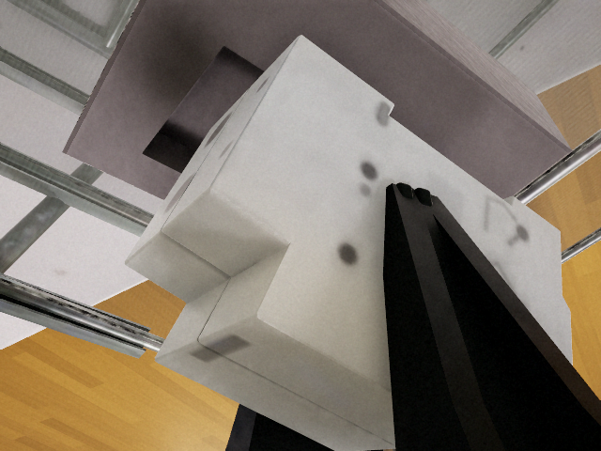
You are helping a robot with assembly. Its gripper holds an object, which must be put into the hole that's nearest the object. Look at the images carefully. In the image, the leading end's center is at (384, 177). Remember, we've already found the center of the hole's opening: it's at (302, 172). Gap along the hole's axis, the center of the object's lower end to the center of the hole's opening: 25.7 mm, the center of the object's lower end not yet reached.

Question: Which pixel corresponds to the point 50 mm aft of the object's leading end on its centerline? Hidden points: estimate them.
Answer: (332, 409)

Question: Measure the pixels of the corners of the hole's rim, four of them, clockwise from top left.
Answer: (214, 39), (450, 189), (362, 264), (141, 153)

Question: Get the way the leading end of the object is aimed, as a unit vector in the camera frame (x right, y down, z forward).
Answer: [0.25, -0.78, 0.57]

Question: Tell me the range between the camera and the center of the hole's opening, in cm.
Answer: 14.5 cm

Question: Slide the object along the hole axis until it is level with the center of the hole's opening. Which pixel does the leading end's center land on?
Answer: (370, 110)

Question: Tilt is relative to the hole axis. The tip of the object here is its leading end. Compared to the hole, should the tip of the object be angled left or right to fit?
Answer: Left.

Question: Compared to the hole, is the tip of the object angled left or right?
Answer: Right.

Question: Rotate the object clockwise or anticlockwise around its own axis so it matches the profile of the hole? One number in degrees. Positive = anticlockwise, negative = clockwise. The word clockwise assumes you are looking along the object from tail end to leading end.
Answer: -1.8

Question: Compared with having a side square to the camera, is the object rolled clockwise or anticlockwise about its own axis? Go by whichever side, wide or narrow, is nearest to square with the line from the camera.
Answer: Clockwise

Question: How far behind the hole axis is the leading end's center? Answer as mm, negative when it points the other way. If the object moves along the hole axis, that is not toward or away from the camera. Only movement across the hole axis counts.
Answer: -17

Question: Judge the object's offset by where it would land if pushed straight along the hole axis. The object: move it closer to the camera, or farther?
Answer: Farther

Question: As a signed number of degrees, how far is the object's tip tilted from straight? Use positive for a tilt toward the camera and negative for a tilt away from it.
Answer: +7.3°

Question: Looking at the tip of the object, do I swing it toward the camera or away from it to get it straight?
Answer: Away
